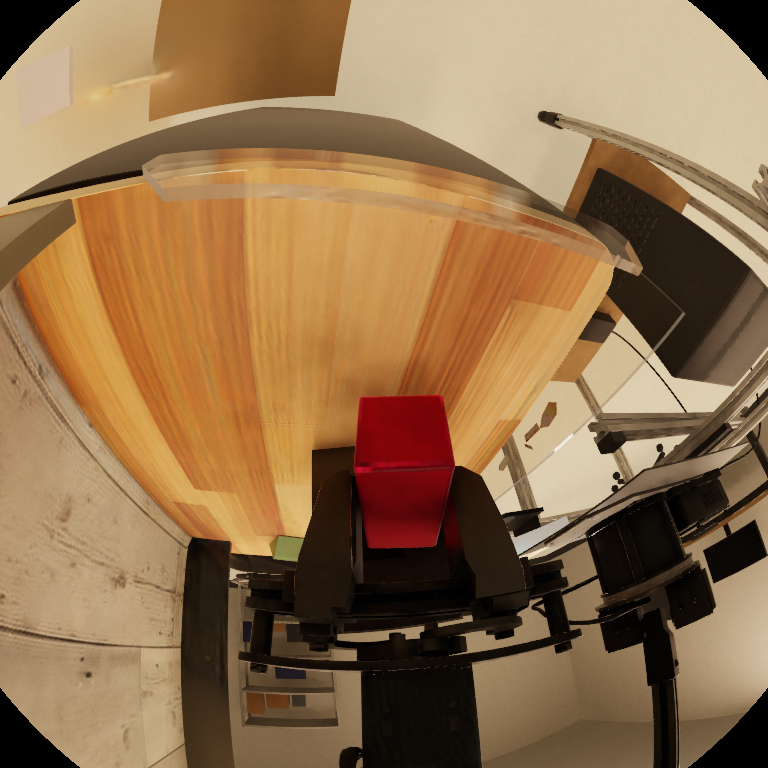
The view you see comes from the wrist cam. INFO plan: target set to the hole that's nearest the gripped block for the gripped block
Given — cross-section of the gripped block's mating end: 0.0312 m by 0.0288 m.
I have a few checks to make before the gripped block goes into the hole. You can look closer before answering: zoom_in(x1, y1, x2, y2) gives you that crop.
zoom_in(260, 340, 520, 600)
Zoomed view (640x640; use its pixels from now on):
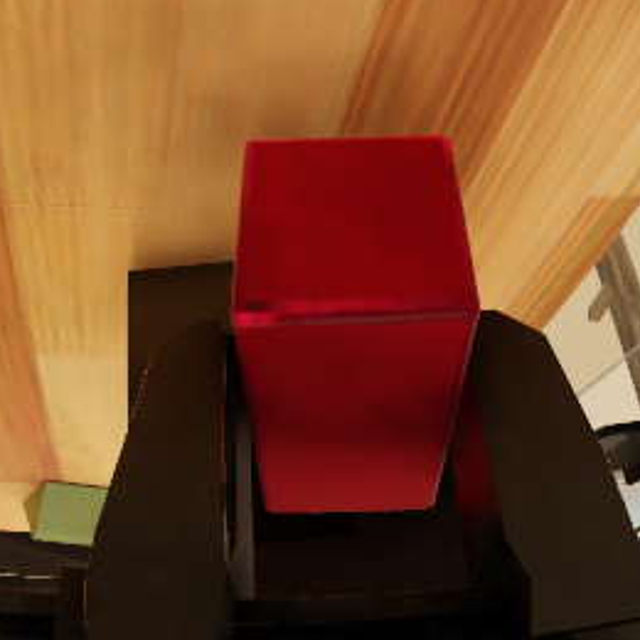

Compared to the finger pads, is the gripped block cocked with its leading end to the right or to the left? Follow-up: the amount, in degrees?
0 degrees
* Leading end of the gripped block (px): [347, 436]
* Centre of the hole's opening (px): [268, 459]
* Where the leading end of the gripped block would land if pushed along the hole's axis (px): [347, 445]

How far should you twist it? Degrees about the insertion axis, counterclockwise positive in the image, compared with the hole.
+6

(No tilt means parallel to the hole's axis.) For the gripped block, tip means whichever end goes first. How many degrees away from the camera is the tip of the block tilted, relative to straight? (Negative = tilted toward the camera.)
-8°

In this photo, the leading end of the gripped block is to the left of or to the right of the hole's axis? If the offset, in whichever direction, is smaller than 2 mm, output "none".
Right

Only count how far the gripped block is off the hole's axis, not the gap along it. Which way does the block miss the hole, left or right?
right
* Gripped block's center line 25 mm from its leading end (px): [349, 365]

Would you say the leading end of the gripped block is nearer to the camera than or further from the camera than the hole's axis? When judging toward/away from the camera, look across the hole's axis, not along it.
Further
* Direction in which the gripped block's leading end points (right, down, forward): [0.03, 0.76, 0.65]

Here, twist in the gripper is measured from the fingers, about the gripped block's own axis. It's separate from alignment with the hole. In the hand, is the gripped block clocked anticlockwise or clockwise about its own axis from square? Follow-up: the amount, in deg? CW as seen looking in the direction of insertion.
Clockwise, 2 degrees

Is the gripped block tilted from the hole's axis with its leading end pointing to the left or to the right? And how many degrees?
Left, 1 degree
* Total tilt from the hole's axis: 8 degrees
